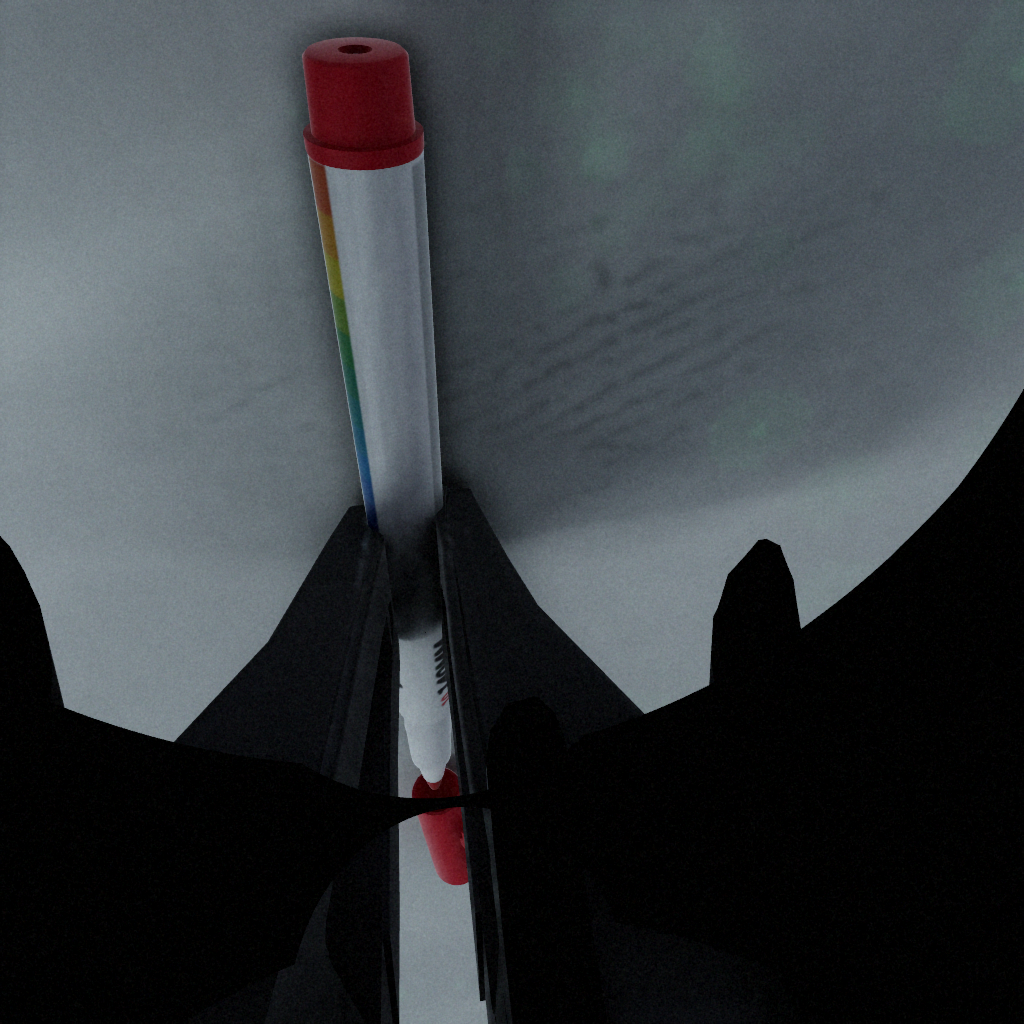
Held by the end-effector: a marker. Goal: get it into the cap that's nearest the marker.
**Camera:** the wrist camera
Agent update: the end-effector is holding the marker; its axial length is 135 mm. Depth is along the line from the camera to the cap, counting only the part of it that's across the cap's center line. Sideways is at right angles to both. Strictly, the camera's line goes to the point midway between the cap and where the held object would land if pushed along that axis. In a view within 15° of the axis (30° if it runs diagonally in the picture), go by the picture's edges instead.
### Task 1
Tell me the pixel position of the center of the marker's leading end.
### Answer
[434, 786]

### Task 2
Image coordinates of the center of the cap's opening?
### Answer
[436, 790]

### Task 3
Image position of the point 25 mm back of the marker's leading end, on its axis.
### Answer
[428, 728]

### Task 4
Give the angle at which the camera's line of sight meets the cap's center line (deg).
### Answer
26°

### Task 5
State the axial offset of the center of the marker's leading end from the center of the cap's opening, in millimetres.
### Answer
2.6 mm

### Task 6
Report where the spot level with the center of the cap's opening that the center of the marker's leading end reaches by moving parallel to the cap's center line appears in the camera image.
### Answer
[436, 792]

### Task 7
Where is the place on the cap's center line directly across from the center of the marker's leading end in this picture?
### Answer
[434, 785]

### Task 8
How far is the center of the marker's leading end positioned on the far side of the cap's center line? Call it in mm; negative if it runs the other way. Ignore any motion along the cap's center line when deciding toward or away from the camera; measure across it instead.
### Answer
-0.4

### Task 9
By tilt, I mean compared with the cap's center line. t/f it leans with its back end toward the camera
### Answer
true

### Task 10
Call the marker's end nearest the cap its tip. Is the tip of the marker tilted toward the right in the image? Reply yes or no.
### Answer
no

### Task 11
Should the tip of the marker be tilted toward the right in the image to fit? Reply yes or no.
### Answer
yes
